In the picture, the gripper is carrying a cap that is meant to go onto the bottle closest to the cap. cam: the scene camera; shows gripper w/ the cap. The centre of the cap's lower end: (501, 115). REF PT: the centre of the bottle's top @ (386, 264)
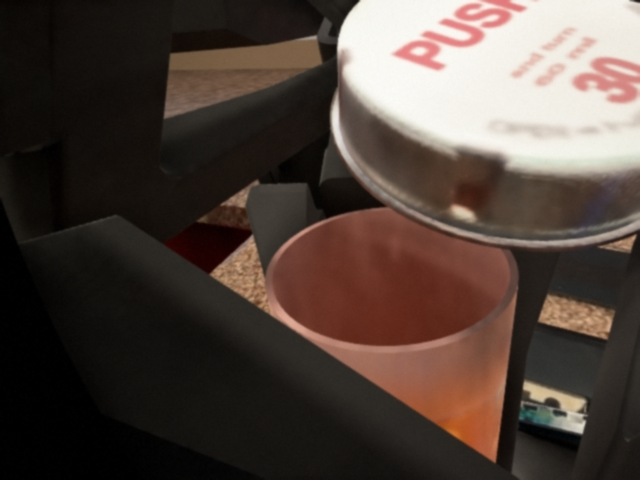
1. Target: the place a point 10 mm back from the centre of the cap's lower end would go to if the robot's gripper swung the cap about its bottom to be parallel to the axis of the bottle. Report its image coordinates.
(505, 55)

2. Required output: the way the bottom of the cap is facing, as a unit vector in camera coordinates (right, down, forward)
[0.04, 0.63, 0.78]

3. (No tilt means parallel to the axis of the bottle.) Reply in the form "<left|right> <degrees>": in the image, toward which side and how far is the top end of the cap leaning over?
right 8

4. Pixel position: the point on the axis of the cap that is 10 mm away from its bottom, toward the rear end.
(516, 63)

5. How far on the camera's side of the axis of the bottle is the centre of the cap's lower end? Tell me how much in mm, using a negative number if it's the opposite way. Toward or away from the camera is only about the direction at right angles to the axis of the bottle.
-5.8

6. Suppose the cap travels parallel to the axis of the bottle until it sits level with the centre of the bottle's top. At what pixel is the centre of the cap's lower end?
(490, 250)

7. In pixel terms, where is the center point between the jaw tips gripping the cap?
(520, 98)

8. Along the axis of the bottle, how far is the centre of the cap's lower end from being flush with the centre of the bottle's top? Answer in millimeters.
27.7 mm

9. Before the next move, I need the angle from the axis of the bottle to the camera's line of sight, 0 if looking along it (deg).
56 degrees

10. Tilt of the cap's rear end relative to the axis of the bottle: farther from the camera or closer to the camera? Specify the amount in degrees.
closer, 19 degrees
